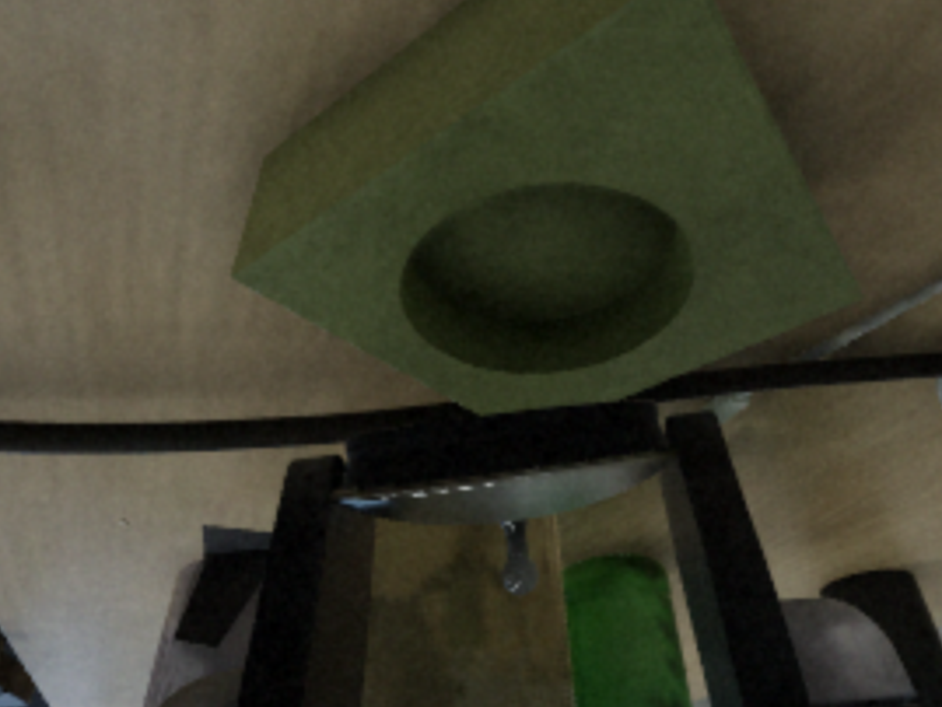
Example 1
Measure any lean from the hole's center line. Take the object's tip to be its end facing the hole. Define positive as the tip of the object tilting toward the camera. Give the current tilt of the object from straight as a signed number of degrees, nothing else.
26
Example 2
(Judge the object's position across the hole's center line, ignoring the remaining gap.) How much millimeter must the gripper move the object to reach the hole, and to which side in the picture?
9.4 mm to the right
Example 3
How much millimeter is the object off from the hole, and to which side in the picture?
9.4 mm to the left
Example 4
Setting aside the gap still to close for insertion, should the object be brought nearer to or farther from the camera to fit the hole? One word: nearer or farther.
farther
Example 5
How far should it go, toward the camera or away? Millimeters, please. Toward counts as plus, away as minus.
-7.2 mm
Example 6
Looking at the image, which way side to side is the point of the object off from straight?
Left
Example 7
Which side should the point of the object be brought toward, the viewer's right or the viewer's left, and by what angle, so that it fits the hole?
The viewer's right, 2°
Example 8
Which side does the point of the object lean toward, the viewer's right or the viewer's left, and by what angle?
The viewer's left, 2°
